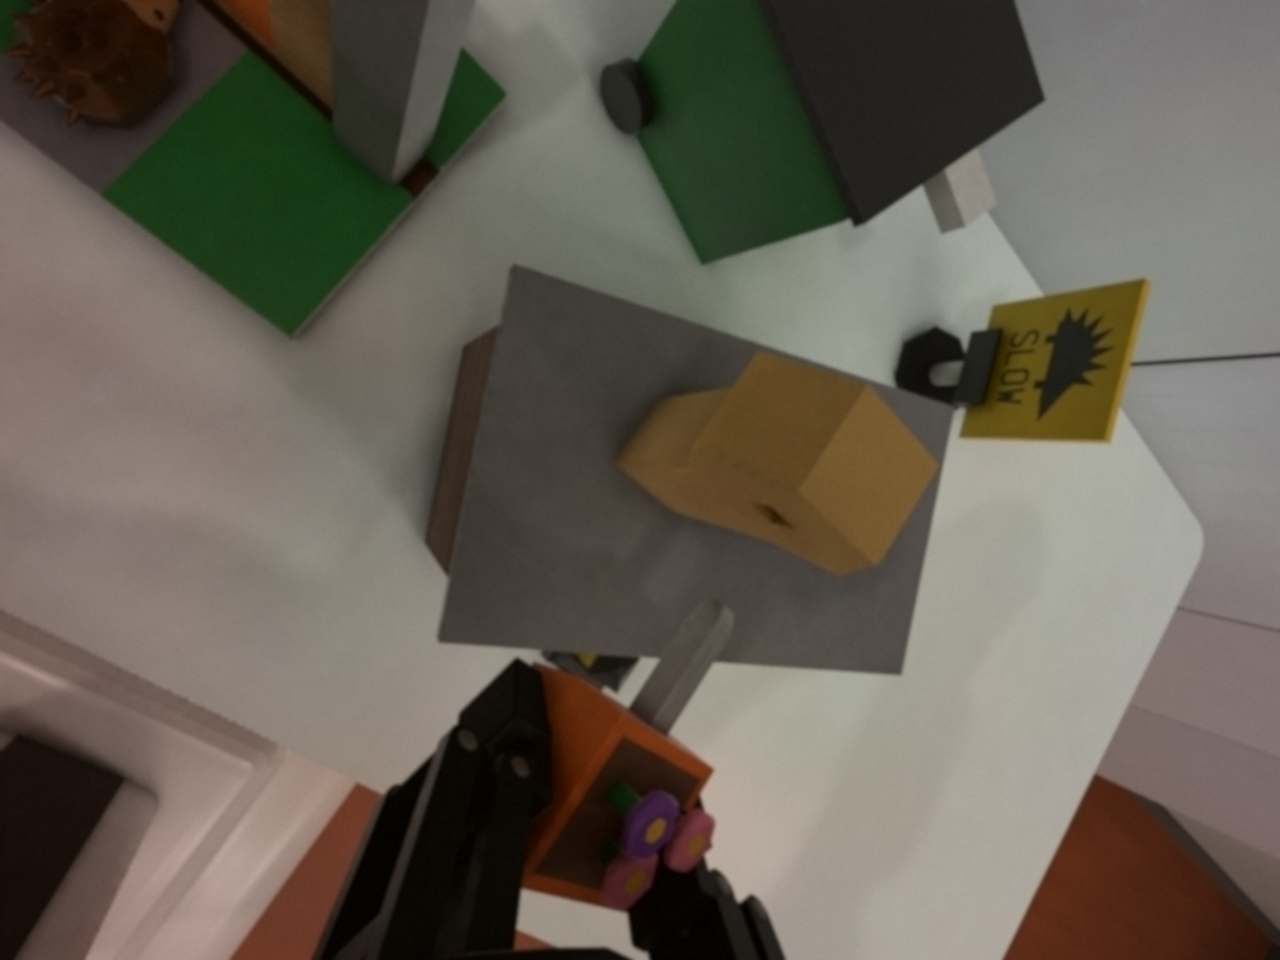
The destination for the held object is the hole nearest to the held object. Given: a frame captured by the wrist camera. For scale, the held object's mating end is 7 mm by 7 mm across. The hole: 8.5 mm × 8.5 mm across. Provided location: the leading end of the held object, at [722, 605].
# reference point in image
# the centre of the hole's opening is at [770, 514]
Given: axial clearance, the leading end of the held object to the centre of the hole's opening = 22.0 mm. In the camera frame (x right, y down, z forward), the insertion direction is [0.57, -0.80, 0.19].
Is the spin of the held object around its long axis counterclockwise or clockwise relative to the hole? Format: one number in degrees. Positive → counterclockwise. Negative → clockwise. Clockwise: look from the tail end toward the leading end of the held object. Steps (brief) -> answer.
Across its leading end, its midline runs from [713, 600] to [732, 610]
Matched to the hole, that would run from [715, 602] to [729, 608]
So it's rolled about 19° clockwise
So: -19

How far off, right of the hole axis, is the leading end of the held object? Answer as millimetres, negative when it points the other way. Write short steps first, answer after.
Leading end at [722, 605], hole at [770, 514]
Gap along the axis ≈ 22.0 mm
Pushed straight in, it lands at [778, 519]
Its miss has a component of 9.1 px right
Scale that way ≈ 4.74 px/mm
Offset = 9.1 / 4.74 = 1.9 mm
So: +1.9

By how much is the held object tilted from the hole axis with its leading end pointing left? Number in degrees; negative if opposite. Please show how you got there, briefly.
Leading end at [722, 605]
50 mm back along its center line: [582, 823]
If it were straight, that would be at [582, 820]
The difference has a component of 1.5 px right
At about 5.33 px/mm, that's 1.5 / 5.33 = 0.3 mm
Its tail end leans asin(0.3 / 50) = 0° that way
So: 0

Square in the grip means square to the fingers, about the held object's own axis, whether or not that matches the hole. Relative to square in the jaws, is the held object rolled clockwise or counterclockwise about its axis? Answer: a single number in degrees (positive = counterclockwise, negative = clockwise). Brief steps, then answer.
Across its leading end, its midline runs from [713, 600] to [732, 610]
Square in the fingers, that would run from [716, 602] to [729, 608]
So it's rolled about 20° clockwise
So: -20

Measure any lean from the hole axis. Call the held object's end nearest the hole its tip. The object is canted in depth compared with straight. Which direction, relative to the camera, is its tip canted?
Away from the camera

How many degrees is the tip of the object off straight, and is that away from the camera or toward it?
2°, away from the camera

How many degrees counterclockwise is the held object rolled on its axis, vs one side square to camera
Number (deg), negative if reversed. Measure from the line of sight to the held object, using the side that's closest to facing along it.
+36

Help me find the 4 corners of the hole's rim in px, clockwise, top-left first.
[747, 501], [770, 505], [795, 528], [771, 523]

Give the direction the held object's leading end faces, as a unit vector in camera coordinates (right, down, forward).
[0.57, -0.79, 0.22]

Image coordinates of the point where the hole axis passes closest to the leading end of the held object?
[714, 600]
